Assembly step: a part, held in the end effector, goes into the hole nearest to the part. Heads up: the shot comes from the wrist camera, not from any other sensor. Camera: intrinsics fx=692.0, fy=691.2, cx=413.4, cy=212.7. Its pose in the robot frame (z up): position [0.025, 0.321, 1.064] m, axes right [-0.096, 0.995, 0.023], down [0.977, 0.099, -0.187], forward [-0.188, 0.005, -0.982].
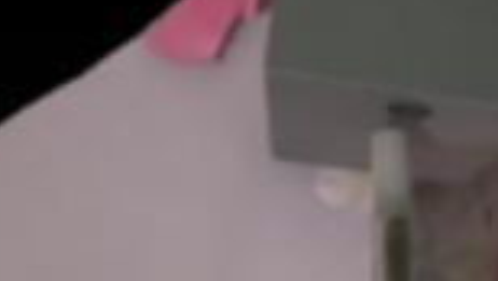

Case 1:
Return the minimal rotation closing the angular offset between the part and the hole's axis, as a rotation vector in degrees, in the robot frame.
[0, 11, -7]
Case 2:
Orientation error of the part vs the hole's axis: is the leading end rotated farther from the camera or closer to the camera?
farther
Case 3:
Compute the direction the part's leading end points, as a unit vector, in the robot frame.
[-0.97, -0.11, -0.20]
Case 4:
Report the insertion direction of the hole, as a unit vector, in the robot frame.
[-1.00, 0.00, 0.00]
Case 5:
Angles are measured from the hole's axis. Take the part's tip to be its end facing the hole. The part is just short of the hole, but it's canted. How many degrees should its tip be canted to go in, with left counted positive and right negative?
-6°
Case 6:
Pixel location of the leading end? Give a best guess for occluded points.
[391, 137]
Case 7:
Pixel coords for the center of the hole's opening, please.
[410, 110]
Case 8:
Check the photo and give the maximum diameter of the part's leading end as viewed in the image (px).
38 px
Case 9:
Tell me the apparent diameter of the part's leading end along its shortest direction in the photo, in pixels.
18 px
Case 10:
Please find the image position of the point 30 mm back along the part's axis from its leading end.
[393, 272]
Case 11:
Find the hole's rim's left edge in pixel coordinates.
[387, 108]
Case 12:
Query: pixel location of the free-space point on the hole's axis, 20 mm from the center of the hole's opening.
[400, 203]
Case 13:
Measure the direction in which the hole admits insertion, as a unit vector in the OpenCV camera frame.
[0.10, -0.98, 0.19]
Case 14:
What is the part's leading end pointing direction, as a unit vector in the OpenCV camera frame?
[-0.02, -0.93, 0.38]
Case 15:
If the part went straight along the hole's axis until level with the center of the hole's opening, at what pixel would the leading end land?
[394, 112]
